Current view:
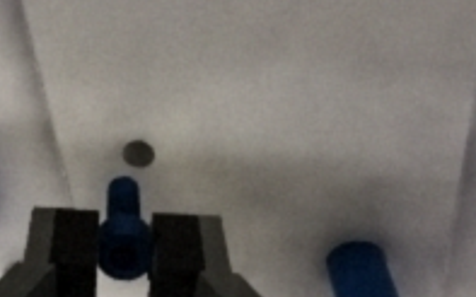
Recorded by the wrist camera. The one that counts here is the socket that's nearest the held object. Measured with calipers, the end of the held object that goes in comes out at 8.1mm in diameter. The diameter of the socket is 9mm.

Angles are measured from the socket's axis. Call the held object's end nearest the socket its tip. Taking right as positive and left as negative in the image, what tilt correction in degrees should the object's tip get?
6°
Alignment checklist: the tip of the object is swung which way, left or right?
left
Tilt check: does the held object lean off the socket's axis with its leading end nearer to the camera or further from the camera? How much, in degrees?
Further, 7°
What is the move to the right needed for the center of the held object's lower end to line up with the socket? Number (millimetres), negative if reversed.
2.4
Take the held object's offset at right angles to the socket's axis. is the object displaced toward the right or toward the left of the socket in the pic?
toward the left
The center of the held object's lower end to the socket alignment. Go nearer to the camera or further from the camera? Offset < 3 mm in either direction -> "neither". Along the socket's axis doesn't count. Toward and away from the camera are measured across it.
neither
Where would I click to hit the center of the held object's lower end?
(123, 189)
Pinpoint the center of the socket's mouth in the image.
(138, 154)
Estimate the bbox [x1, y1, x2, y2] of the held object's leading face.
[107, 176, 138, 202]
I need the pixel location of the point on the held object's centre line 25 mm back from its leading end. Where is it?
(124, 249)
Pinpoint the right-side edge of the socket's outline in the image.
(154, 157)
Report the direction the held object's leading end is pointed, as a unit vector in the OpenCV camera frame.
[0.04, -0.45, 0.89]
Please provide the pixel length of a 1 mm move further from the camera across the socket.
2.9
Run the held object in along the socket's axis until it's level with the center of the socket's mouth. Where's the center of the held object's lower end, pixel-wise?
(129, 154)
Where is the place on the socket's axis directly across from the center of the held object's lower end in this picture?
(132, 189)
